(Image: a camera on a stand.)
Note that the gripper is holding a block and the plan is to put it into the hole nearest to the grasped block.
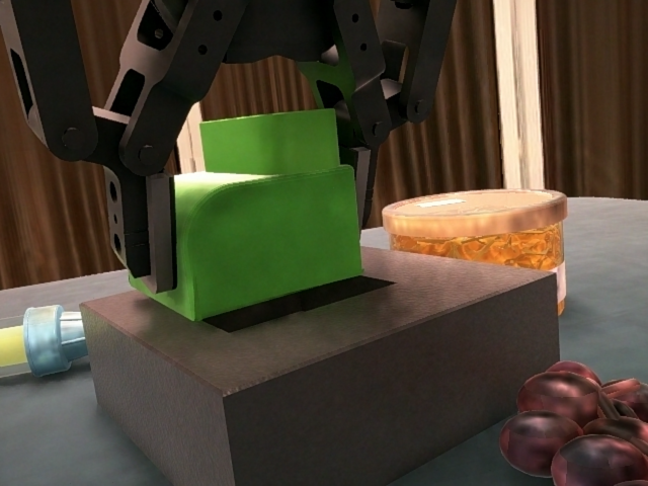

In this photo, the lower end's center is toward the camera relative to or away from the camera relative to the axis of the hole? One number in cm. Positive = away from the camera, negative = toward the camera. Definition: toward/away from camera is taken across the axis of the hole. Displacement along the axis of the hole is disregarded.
+0.2
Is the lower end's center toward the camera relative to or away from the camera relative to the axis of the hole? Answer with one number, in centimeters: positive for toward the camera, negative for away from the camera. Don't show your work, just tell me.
-0.2
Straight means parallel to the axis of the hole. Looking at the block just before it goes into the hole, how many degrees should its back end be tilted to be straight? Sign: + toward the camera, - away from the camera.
-2°
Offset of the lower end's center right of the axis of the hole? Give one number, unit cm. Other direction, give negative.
-1.0
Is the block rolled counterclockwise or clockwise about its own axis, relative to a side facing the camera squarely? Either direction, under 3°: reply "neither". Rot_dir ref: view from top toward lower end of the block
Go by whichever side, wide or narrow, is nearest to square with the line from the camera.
Counterclockwise
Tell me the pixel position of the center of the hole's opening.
(270, 291)
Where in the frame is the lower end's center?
(242, 280)
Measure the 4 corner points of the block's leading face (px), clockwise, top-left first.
(129, 285), (273, 251), (365, 274), (195, 322)
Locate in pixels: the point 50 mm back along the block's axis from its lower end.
(224, 139)
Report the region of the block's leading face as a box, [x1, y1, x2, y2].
[129, 251, 365, 322]
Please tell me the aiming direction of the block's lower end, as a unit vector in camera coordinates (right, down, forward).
[0.09, 0.97, 0.20]
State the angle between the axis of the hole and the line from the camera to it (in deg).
76°
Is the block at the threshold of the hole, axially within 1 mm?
No
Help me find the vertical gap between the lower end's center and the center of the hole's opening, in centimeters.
0.5 cm
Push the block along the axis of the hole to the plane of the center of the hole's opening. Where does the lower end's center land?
(244, 293)
